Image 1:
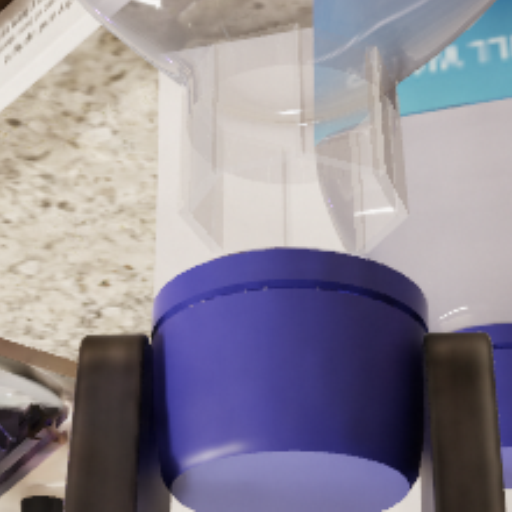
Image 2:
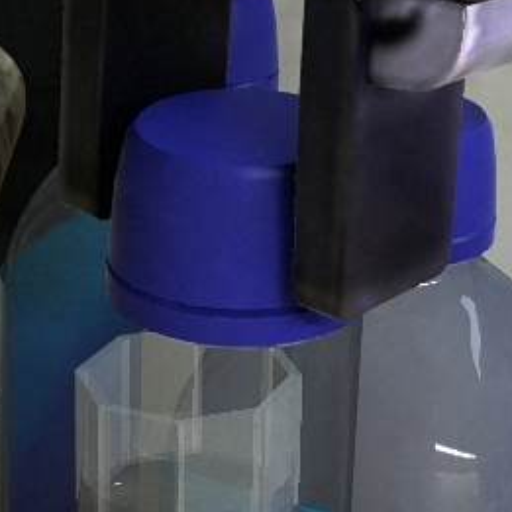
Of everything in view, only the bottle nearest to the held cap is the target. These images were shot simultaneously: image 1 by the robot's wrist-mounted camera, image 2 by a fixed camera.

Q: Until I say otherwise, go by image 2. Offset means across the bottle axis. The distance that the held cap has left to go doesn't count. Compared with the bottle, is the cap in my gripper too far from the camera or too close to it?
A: It's too far from the camera.

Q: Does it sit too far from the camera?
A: Yes.

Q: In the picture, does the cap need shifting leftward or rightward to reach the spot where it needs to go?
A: It needs shifting leftward.
